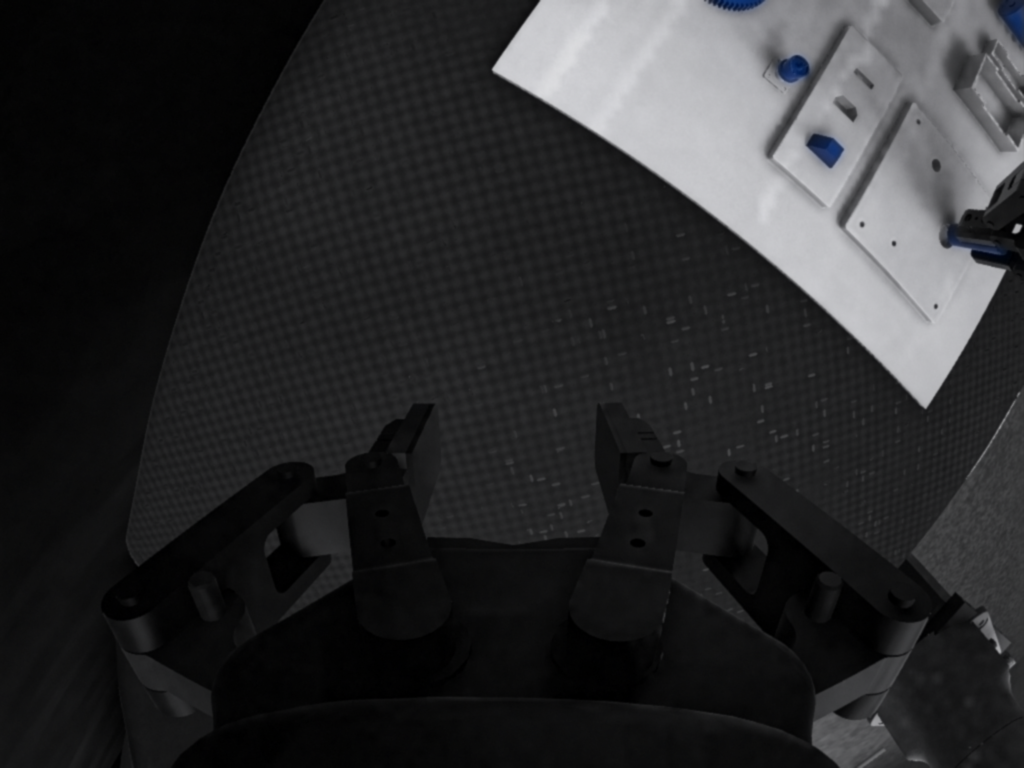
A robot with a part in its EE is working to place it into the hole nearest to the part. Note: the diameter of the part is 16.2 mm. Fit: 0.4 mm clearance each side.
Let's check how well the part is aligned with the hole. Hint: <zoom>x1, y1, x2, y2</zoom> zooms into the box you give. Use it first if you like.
<zoom>920, 190, 1020, 290</zoom>
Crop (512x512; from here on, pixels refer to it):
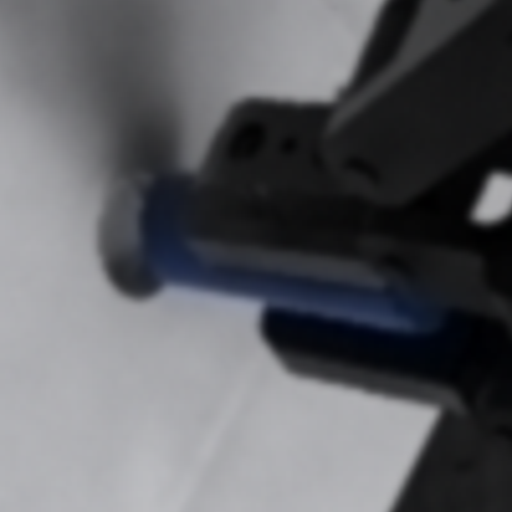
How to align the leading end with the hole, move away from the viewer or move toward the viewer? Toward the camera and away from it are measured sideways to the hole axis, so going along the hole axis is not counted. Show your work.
Leading end at [175, 227], hole at [139, 236]
Gap along the axis ≈ 4.0 mm
Pushed straight in, it lands at [156, 224]
Its miss has a component of 16.3 px away from the viewer
Scale that way ≈ 4.72 px/mm
Offset = 16.3 / 4.72 = 3.5 mm
Final answer: toward
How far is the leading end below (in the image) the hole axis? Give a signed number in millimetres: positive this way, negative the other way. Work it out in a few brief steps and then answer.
Leading end at [175, 227], hole at [139, 236]
Gap along the axis ≈ 4.0 mm
Pushed straight in, it lands at [156, 224]
Its miss has a component of 14.0 px toward the top of the picture
Scale that way ≈ 7.26 px/mm
Offset = 14.0 / 7.26 = 1.9 mm
Final answer: -1.9
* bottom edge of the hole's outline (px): [135, 299]
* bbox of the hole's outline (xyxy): [98, 174, 179, 298]
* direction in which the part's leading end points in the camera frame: [0.03, -0.32, 0.95]
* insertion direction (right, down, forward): [0.02, -0.32, 0.95]
